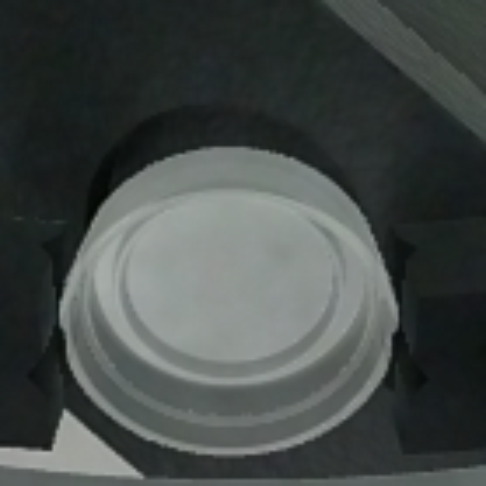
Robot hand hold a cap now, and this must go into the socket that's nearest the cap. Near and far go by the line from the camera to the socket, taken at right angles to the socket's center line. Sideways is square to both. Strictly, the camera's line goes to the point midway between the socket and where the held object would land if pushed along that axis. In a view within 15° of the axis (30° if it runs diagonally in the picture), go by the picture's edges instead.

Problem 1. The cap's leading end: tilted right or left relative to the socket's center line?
Left
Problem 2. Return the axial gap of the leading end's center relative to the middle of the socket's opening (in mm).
4.3 mm
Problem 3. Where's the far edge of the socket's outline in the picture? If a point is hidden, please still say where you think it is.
x=155, y=338
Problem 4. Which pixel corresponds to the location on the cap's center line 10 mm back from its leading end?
x=228, y=325
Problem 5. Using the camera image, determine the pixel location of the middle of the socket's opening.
x=221, y=241
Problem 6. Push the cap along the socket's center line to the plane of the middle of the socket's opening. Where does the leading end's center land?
x=239, y=259
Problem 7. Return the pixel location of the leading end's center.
x=229, y=275
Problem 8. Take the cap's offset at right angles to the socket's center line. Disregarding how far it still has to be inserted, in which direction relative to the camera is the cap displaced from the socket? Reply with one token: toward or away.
away
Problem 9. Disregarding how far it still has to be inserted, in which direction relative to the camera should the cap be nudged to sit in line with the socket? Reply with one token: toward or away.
toward
